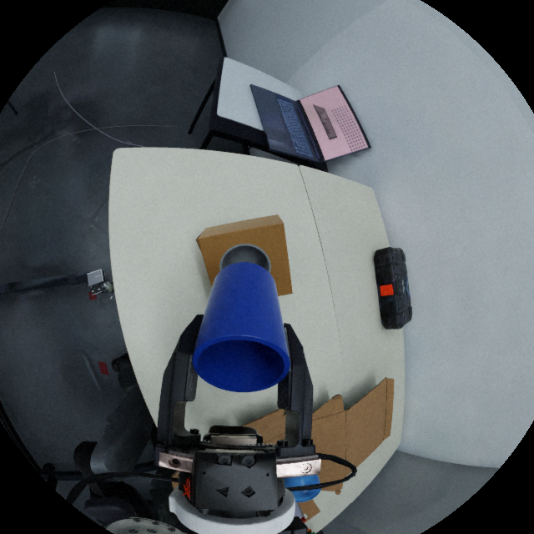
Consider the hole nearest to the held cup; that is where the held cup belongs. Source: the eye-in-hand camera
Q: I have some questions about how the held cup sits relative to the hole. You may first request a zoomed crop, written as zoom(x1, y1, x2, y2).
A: zoom(160, 210, 380, 430)
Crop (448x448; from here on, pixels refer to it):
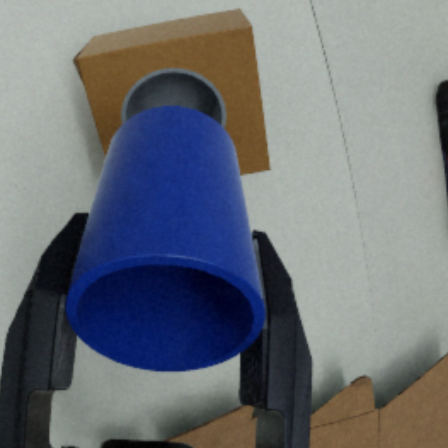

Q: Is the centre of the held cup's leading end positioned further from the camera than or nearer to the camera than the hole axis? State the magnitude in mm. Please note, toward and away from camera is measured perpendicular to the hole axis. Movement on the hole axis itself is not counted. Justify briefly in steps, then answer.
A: Leading end at (172, 164), hole at (173, 118)
Gap along the axis ≈ 75.1 mm
Pushed straight in, it lands at (174, 92)
Its miss has a component of 25.5 px nearer to the camera
Scale that way ≈ 1.68 px/mm
Offset = 25.5 / 1.68 = 15.2 mm
Final answer: 15.2 mm nearer

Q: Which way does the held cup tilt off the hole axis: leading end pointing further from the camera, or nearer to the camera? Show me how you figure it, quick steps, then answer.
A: If it were straight, the held cup would be seen about 31° from end-on
It's seen about 33° from end-on
Its tail end leans 33 - 31 = 2° further from the camera, so its leading end points nearer to the camera
Final answer: nearer

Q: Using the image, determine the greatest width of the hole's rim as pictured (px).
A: 96

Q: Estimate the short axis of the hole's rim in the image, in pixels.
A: 87

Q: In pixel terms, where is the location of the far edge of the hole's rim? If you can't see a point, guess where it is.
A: (172, 160)

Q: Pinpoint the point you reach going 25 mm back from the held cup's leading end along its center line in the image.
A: (169, 205)

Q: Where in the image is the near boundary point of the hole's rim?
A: (175, 72)

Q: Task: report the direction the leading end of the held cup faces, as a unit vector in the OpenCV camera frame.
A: [-0.06, -0.45, 0.89]
